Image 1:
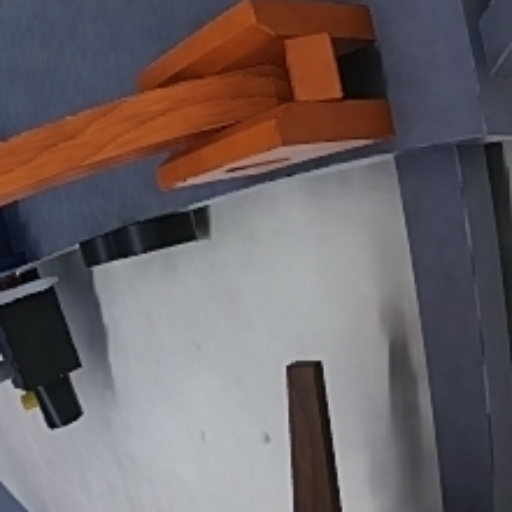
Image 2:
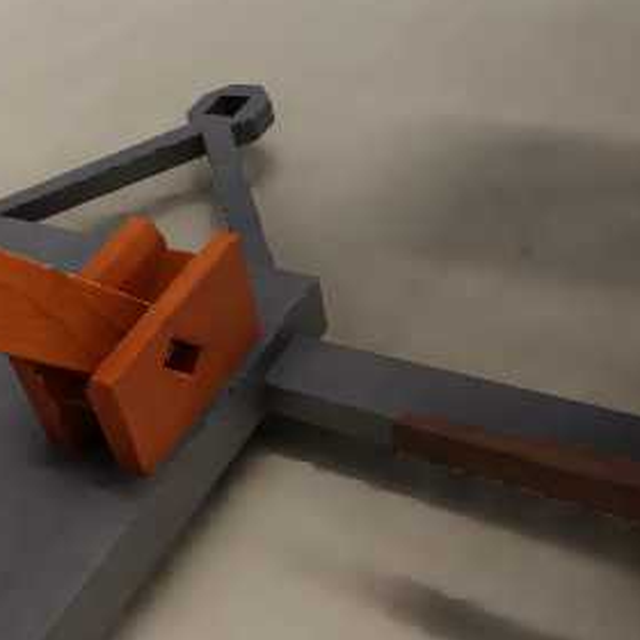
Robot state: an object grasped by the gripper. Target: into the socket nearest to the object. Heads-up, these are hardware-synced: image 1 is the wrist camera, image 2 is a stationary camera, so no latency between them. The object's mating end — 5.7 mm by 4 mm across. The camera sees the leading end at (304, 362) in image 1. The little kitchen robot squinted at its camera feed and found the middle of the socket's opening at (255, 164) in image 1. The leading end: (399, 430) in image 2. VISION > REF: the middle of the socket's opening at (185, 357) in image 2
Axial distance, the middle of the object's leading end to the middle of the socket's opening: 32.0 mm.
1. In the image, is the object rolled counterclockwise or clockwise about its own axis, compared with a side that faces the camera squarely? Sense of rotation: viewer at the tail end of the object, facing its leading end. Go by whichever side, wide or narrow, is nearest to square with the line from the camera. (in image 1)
Counterclockwise
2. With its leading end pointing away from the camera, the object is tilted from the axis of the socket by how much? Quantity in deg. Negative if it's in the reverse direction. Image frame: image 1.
2
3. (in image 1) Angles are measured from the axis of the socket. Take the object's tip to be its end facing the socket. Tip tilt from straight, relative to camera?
2° away from the camera.
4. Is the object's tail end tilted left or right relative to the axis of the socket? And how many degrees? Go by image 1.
7 degrees left
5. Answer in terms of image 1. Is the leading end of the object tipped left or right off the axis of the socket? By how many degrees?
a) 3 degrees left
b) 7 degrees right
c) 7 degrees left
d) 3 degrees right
b
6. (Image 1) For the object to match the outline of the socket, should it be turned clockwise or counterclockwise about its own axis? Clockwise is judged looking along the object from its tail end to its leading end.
Clockwise
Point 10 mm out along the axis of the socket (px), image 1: (270, 228)
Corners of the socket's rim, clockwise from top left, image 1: (224, 170), (284, 156), (285, 159), (228, 172)
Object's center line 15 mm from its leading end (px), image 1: (312, 451)
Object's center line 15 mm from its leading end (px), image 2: (525, 462)
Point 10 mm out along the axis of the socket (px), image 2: (245, 373)
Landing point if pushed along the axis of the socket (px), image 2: (184, 368)
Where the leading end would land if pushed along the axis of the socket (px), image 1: (259, 164)
